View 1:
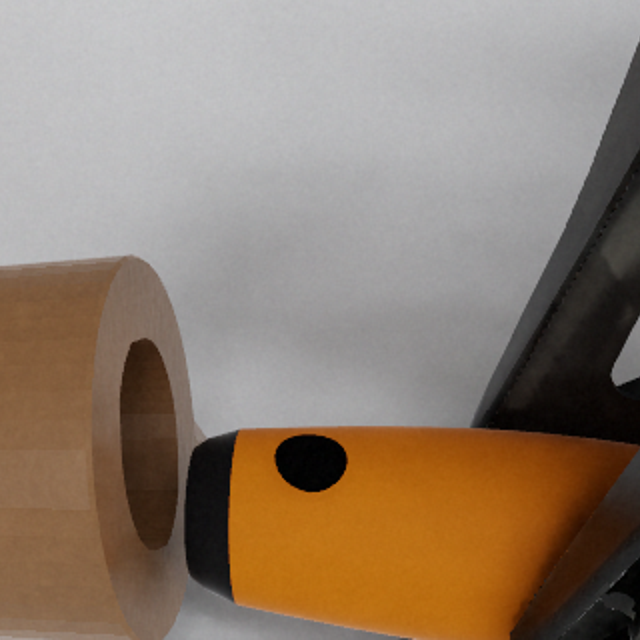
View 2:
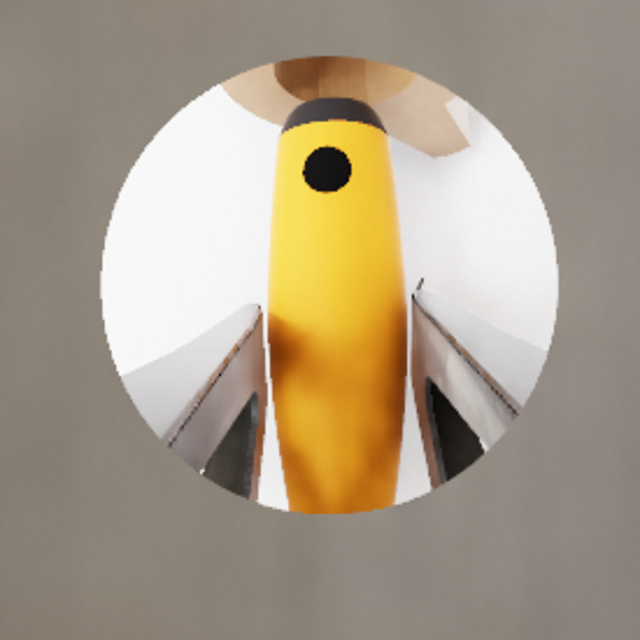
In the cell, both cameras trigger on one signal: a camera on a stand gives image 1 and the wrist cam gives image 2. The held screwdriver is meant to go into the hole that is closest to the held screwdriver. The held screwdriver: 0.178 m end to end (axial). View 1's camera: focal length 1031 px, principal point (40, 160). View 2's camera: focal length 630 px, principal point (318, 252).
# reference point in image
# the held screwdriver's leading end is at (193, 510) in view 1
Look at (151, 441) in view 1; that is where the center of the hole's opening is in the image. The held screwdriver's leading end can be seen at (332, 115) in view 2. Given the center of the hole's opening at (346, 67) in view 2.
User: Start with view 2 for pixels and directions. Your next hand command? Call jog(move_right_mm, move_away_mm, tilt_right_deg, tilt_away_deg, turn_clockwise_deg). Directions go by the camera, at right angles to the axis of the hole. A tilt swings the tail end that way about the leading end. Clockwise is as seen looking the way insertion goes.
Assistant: jog(3.1, -9.9, 0, -6, 0)
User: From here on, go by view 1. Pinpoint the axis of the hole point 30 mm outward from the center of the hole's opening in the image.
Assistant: (383, 437)
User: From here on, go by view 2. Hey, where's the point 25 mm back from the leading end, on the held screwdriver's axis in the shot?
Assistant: (335, 236)
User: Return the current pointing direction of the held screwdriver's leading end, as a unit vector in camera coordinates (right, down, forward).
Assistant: [-0.02, -0.97, 0.23]
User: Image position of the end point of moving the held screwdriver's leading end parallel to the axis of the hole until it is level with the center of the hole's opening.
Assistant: (331, 98)
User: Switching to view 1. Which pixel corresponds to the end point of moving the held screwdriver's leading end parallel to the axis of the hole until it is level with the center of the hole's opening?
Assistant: (164, 510)
